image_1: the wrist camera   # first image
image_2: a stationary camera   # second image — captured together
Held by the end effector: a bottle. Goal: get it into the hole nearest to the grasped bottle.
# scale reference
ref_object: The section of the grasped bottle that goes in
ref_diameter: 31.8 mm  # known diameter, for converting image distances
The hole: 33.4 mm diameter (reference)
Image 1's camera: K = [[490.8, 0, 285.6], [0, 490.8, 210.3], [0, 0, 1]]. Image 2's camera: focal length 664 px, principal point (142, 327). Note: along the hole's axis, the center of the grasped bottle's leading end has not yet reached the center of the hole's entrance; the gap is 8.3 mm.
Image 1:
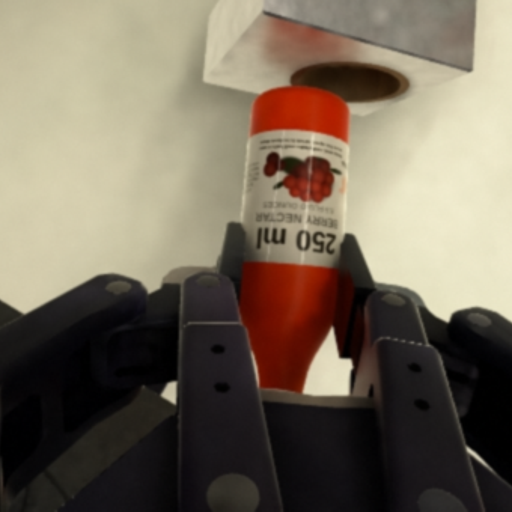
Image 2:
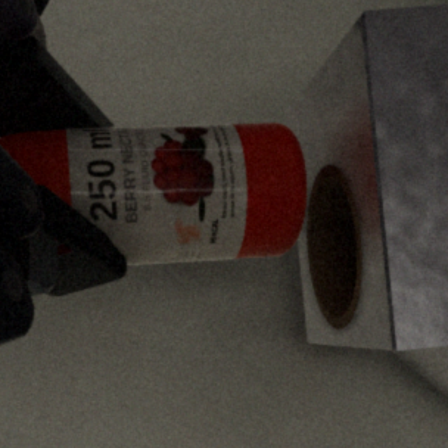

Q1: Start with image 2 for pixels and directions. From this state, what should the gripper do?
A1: Tilt the bottle's back end 2.1° down in the image and 4.7° away from the camera, pivoting on its leading end. Move the bottle 14.8 mm down in the image and 5.1 mm towards the camera. Then guide it straight in.
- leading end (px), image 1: (301, 102)
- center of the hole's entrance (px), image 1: (348, 84)
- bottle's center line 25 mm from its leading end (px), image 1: (296, 177)
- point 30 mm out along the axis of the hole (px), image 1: (342, 174)
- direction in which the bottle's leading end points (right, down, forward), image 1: [0.07, -0.98, 0.17]
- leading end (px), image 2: (287, 190)
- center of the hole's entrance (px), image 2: (331, 248)
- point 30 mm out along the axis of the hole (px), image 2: (207, 259)
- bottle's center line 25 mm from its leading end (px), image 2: (187, 194)
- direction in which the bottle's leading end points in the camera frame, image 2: [0.99, -0.07, 0.12]
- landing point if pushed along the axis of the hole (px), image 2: (321, 187)
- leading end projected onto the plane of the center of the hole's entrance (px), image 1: (303, 77)
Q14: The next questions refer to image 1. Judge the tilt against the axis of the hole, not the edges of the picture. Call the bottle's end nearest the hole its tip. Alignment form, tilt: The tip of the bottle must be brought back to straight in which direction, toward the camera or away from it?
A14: The tip must be brought back 5.1° toward the camera.
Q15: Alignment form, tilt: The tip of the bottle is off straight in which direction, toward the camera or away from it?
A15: The tip is off straight by 5.1° away from the camera.
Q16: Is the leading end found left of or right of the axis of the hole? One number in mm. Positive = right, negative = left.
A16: -15.1
